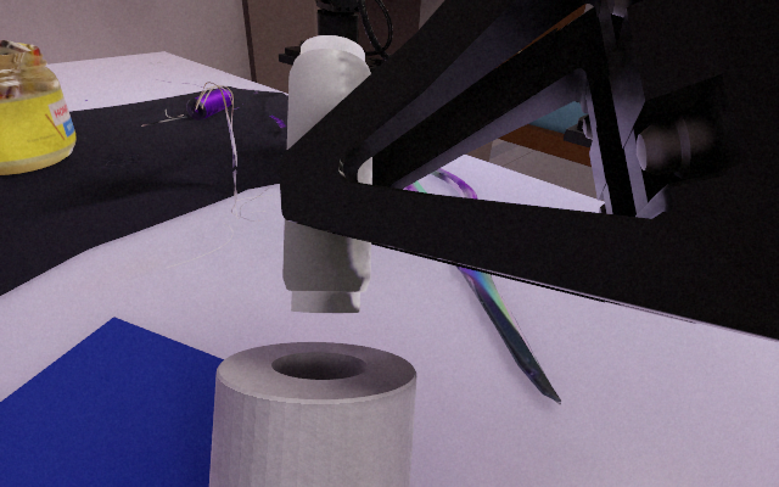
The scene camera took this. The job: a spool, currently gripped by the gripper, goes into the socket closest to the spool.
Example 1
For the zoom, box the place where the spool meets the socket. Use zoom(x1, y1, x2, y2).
zoom(120, 10, 590, 480)
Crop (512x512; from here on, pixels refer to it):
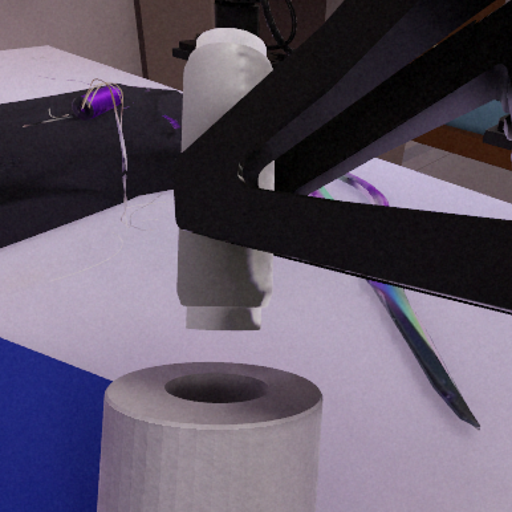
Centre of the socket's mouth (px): [217, 386]
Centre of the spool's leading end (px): [223, 329]
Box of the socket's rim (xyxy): [164, 373, 269, 403]
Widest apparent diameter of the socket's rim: 105 px
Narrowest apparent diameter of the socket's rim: 30 px
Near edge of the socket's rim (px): [216, 403]
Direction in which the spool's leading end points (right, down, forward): [-0.01, 0.99, -0.10]
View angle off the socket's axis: 73.8°
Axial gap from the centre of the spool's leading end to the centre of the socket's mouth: 11 mm
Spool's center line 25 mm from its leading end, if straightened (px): [231, 200]
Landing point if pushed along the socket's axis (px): [220, 387]
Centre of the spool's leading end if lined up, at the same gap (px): [221, 328]
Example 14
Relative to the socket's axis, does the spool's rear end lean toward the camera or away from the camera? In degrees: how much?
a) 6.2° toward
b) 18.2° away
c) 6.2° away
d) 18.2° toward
c
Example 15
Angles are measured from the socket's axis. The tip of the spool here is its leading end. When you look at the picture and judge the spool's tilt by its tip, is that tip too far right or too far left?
The tip is too far right.
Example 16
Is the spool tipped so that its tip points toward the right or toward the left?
Its tip points toward the right.
